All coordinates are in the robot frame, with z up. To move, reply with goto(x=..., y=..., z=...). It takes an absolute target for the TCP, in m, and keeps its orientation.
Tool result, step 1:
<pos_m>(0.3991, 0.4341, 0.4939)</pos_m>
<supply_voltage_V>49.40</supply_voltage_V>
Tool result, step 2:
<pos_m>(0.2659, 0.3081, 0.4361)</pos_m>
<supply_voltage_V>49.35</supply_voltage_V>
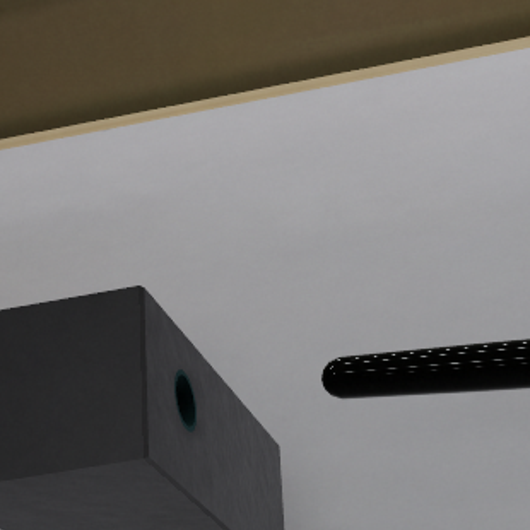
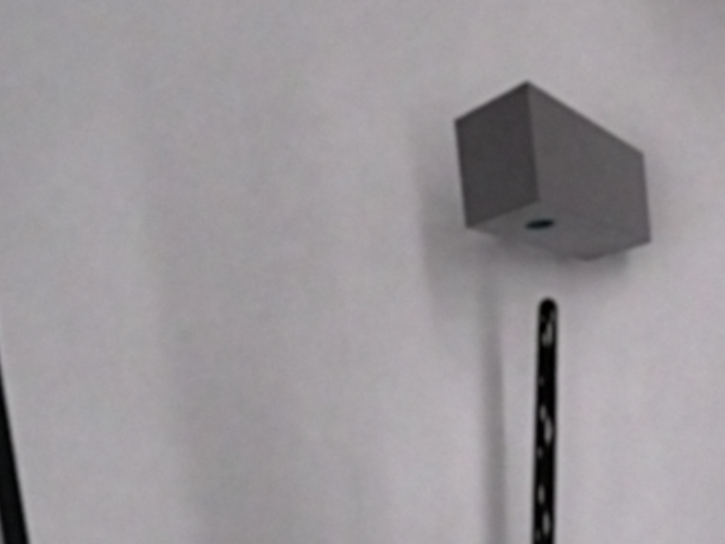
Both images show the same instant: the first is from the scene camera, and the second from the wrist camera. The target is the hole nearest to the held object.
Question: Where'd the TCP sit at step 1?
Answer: (0.3991, 0.4341, 0.4939)
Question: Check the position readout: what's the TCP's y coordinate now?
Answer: 0.3081
